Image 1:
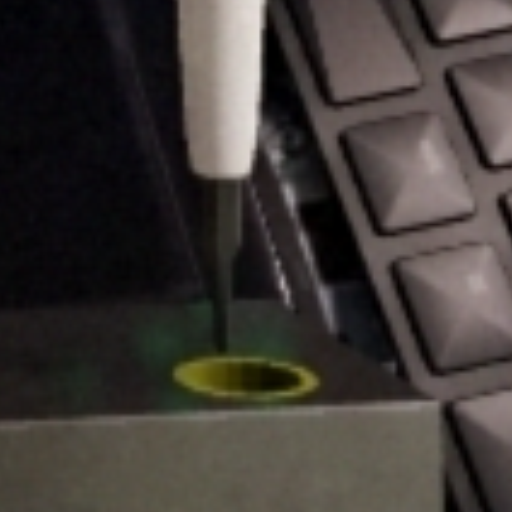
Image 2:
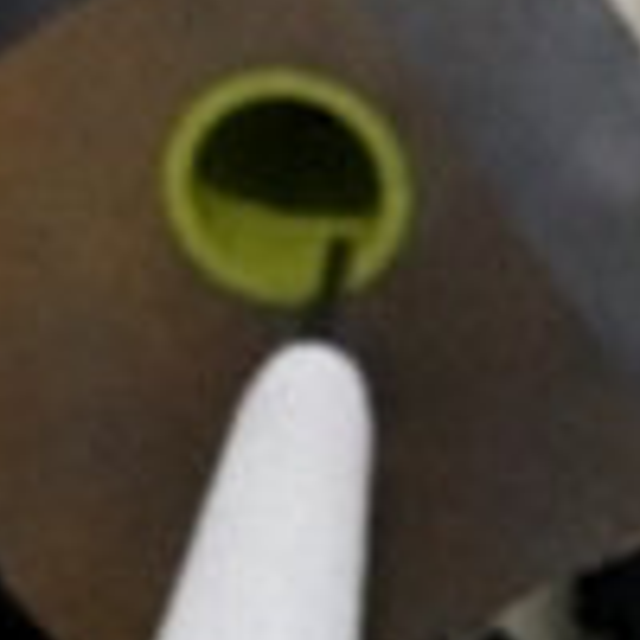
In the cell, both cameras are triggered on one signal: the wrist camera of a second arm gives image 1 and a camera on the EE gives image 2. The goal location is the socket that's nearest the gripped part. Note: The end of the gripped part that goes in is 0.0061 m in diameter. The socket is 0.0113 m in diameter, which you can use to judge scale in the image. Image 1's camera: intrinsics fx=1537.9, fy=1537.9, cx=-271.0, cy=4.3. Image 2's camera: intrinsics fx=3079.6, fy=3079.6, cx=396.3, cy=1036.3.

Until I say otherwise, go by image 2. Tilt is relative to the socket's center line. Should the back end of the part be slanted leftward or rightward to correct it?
It should be slanted leftward.

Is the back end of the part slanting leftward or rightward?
It slants rightward.

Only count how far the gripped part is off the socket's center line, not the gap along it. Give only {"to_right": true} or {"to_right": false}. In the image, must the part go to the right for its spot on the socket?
{"to_right": false}

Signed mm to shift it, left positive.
3.8 mm

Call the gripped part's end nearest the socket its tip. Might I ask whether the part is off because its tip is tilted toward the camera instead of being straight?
No
